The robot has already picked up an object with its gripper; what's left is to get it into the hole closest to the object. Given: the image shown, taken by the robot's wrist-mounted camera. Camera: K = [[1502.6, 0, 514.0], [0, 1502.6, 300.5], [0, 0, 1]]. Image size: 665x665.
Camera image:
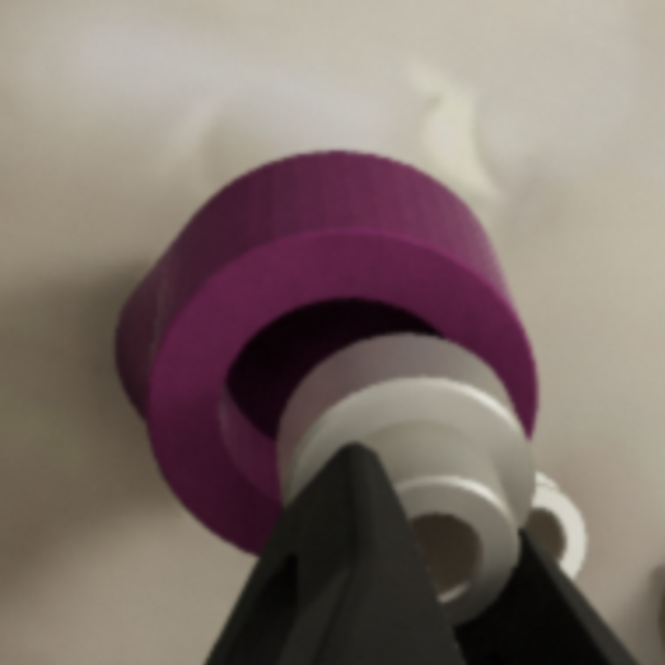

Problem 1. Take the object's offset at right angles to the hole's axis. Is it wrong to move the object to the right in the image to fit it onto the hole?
Yes

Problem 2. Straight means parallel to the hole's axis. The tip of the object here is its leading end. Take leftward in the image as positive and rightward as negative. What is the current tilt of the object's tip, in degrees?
2.8°

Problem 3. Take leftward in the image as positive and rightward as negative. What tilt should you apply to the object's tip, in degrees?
-2.8°

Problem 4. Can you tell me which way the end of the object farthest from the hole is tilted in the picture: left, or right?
Right
